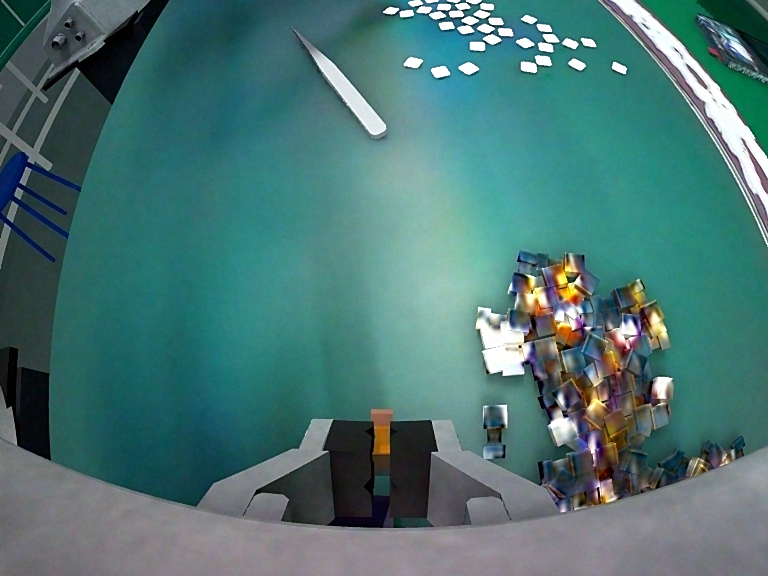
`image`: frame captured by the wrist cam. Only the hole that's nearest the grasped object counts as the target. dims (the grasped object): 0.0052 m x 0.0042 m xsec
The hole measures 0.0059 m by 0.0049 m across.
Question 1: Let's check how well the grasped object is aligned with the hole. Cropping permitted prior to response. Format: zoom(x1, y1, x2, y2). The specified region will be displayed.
zoom(240, 376, 440, 576)
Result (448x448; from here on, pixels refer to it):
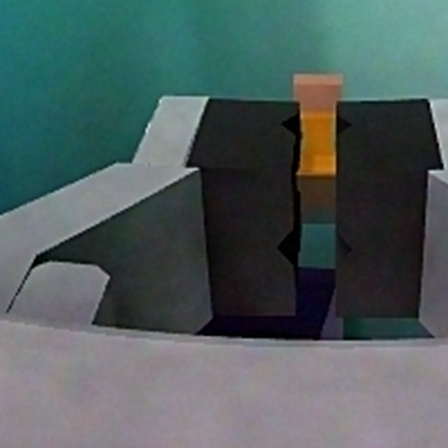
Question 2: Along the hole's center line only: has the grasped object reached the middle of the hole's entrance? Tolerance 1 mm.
No
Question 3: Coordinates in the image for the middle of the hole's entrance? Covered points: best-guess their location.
(261, 342)
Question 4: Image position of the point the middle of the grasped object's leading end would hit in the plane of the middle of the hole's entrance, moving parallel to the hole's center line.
(321, 328)
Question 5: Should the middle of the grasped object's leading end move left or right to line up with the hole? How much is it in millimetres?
Left, 7.0 mm
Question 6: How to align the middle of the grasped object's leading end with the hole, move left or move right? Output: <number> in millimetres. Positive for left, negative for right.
7.0
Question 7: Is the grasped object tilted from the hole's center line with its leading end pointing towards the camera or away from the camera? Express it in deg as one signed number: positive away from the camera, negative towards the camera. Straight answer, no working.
12
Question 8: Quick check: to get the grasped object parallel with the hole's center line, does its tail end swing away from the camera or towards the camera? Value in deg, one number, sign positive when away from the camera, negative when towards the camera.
12
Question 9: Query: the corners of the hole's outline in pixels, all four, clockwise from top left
(242, 328), (291, 333), (282, 356), (231, 350)
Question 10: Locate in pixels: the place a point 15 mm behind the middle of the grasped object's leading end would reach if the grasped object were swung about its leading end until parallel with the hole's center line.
(315, 88)
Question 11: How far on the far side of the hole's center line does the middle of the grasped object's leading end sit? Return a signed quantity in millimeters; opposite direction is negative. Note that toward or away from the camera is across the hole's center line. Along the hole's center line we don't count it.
2.5
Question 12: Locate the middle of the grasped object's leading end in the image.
(318, 212)
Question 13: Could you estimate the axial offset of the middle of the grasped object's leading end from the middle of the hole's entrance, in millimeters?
16.3 mm
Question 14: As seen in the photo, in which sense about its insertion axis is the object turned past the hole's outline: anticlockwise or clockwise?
anticlockwise
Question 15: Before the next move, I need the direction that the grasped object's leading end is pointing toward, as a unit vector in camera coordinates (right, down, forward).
[0.01, 0.98, 0.18]
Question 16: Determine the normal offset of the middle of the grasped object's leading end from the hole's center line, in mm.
7.5 mm
